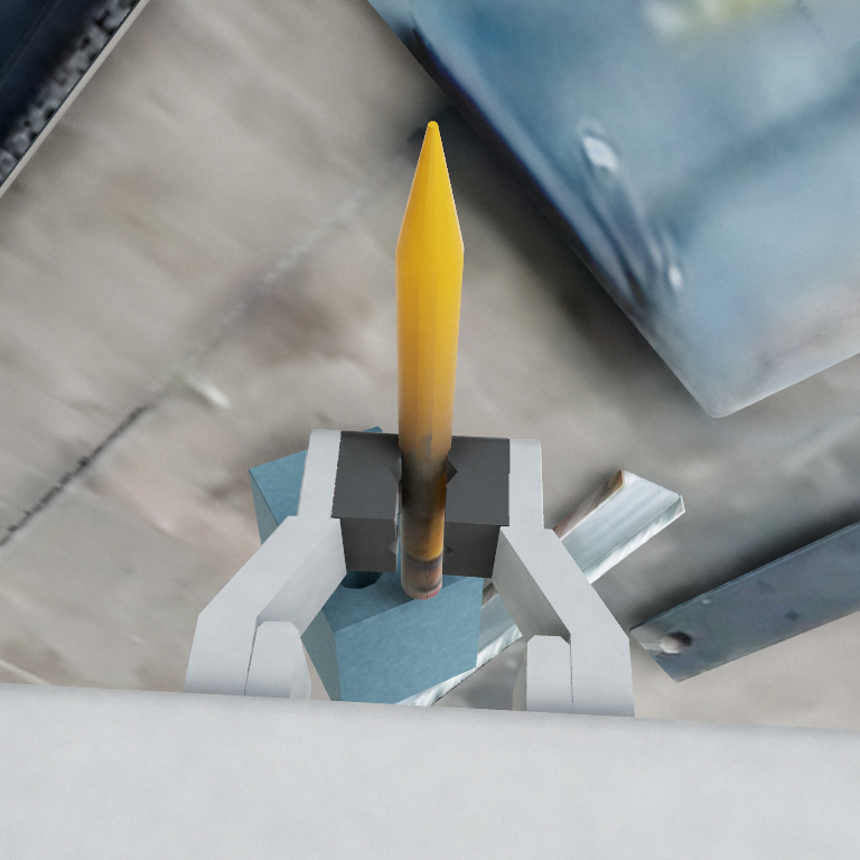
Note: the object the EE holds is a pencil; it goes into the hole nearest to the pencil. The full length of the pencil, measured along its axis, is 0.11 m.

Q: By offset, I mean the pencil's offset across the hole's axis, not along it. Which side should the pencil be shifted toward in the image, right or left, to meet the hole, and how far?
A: Left, 13.2 mm
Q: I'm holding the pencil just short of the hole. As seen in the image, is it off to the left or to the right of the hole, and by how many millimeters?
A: To the right, 13.2 mm
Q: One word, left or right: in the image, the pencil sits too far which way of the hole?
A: right
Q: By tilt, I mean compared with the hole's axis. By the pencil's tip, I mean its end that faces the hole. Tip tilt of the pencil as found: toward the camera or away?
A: As found, the tip is tilted 13° away from the camera.
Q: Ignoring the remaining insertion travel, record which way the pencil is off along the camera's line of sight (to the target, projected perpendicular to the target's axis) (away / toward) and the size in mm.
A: Toward, 7.7 mm
